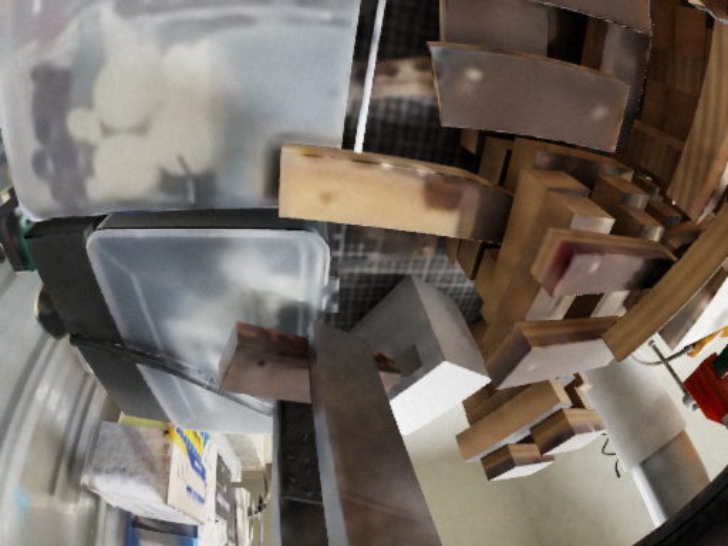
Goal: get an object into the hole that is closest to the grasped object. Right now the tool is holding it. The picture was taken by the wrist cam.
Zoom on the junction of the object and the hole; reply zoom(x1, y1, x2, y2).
zoom(130, 186, 490, 546)
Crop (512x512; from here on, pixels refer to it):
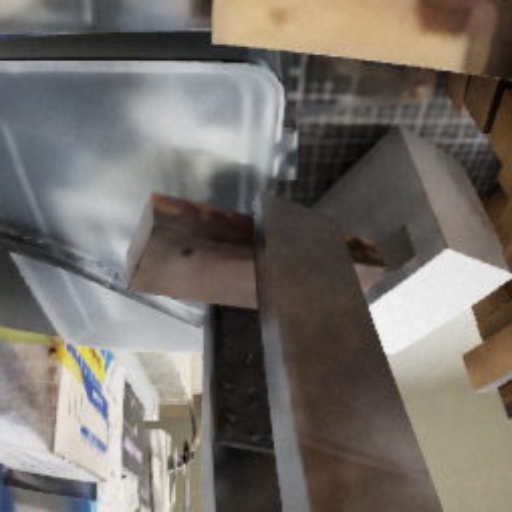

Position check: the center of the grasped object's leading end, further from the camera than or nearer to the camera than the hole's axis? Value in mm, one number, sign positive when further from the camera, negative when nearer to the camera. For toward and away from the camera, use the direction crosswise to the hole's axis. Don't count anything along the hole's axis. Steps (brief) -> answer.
Leading end at [358, 278], hole at [385, 259]
Gap along the axis ≈ 13.7 mm
Pushed straight in, it lands at [390, 288]
Its miss has a component of 13.9 px nearer to the camera
Scale that way ≈ 2.07 px/mm
Offset = 13.9 / 2.07 = 6.7 mm
Answer: -6.7

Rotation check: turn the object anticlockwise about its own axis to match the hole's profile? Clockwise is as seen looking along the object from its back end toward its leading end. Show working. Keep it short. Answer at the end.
Across its leading end, its midline runs from [339, 302] to [379, 253]
Matched to the hole, that would run from [337, 296] to [381, 259]
So it's rolled about 11° anticlockwise
Answer: No

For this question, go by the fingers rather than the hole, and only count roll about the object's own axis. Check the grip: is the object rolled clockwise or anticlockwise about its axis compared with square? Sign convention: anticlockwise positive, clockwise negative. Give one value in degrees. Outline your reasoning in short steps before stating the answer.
Across its leading end, its midline runs from [339, 302] to [379, 253]
Square in the fingers, that would run from [339, 301] to [379, 254]
So it's rolled about 2° anticlockwise
Answer: 2

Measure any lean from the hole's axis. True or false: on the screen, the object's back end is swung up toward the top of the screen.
False

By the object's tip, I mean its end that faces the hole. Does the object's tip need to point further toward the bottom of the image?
Yes

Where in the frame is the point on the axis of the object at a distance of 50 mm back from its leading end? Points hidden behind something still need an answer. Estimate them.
[203, 255]

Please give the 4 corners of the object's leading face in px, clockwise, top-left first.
[371, 239], [387, 268], [346, 317], [333, 288]

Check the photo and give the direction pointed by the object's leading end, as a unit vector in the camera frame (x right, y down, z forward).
[0.79, 0.29, 0.54]

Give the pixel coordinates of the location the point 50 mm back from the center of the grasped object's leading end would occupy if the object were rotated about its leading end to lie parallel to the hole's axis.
[209, 228]
